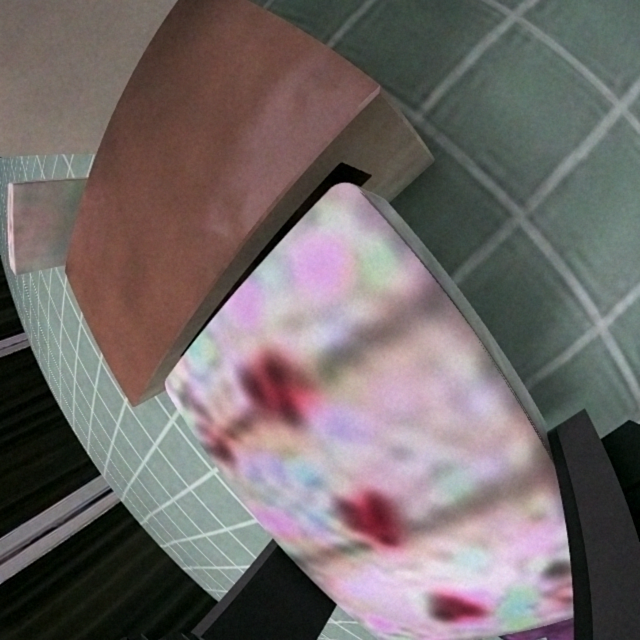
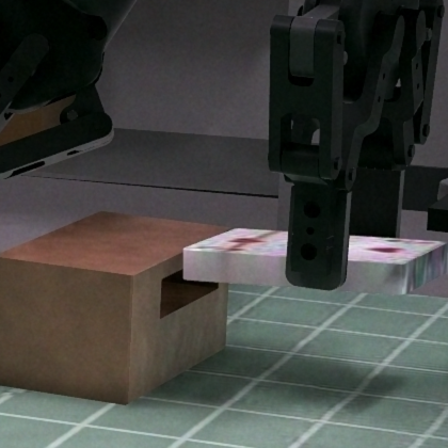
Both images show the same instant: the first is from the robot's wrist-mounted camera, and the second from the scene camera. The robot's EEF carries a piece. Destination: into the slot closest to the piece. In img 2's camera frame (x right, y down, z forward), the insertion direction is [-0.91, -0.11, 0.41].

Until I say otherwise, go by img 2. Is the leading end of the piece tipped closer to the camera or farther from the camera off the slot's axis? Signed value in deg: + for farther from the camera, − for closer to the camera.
0
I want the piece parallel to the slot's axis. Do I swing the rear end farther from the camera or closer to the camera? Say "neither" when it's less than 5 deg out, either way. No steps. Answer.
neither
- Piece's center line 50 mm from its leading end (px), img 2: (328, 261)
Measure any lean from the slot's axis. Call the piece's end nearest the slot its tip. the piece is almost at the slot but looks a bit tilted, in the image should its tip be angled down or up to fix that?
its tip should be angled up.
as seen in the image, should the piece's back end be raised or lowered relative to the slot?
it should be lowered.
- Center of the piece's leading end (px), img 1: (243, 301)
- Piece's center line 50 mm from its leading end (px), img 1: (406, 522)
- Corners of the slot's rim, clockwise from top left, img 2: (161, 279), (220, 250), (218, 288), (159, 319)
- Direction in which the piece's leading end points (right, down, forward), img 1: [-0.59, -0.80, 0.14]
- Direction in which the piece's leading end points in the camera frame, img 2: [-0.91, -0.06, 0.41]
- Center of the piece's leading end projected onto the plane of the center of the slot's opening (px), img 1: (225, 277)
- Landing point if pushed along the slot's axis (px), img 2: (194, 251)
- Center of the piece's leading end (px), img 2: (207, 253)
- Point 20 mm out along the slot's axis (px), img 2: (238, 290)
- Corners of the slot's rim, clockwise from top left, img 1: (340, 161), (372, 175), (220, 338), (179, 357)
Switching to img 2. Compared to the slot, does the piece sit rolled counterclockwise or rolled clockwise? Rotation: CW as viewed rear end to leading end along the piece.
Clockwise
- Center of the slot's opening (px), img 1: (259, 276)
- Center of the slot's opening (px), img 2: (190, 284)
